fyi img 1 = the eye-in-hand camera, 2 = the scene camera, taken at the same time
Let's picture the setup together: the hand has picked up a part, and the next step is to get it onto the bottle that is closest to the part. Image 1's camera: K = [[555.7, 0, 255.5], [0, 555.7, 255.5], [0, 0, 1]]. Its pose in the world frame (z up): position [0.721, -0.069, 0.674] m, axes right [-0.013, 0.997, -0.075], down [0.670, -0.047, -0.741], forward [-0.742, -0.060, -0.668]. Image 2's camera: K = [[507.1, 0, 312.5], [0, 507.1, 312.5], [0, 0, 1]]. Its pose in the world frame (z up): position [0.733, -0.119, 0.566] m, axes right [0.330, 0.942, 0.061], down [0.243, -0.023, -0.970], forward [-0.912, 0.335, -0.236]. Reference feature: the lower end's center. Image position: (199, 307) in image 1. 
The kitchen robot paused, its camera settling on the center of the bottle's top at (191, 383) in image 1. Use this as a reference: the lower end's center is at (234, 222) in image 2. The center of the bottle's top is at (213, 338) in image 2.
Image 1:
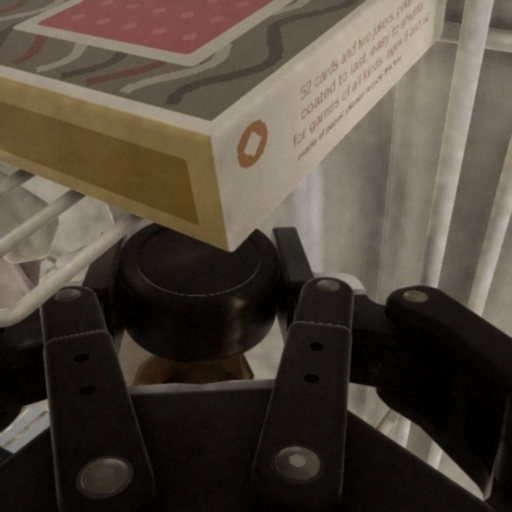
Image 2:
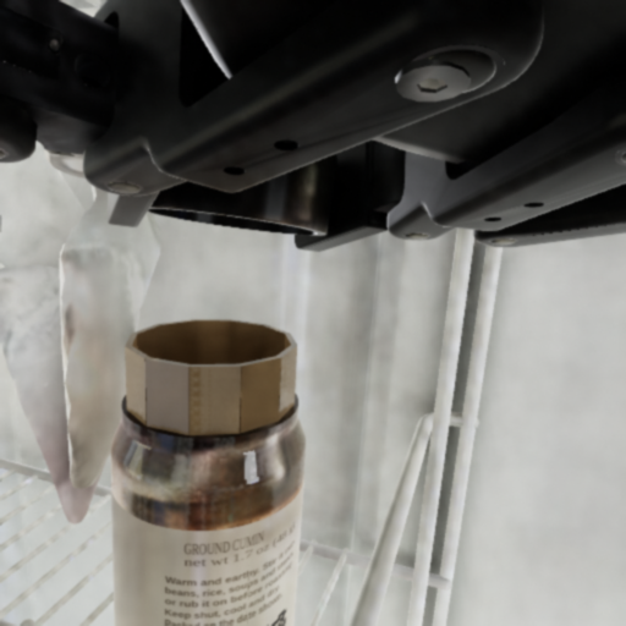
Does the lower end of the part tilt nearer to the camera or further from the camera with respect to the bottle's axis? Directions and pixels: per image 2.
nearer
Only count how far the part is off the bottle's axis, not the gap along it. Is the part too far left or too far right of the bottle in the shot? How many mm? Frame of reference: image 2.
Right, 4.2 mm
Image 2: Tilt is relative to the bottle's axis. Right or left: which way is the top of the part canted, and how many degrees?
Right, 5 degrees
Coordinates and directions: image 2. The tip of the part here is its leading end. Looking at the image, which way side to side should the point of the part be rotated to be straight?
Right
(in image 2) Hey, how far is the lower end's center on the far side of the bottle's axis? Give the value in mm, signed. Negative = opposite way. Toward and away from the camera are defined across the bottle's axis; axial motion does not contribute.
8.7
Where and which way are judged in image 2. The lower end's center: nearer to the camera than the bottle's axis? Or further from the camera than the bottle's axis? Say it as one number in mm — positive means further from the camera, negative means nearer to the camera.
8.7
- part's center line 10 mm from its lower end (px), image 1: (199, 280)
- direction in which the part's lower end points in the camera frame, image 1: [-0.04, 0.81, 0.58]
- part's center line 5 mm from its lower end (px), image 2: (236, 201)
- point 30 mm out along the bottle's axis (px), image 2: (215, 206)
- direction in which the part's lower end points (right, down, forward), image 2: [-0.13, 0.99, 0.09]
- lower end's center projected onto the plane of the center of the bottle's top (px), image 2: (231, 328)
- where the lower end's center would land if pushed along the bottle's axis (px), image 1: (211, 362)
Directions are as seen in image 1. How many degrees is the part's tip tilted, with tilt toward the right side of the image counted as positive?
-8°
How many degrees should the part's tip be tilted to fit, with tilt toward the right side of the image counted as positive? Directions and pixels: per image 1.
8°
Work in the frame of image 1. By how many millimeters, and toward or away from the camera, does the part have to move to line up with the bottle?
6.1 mm toward the camera.
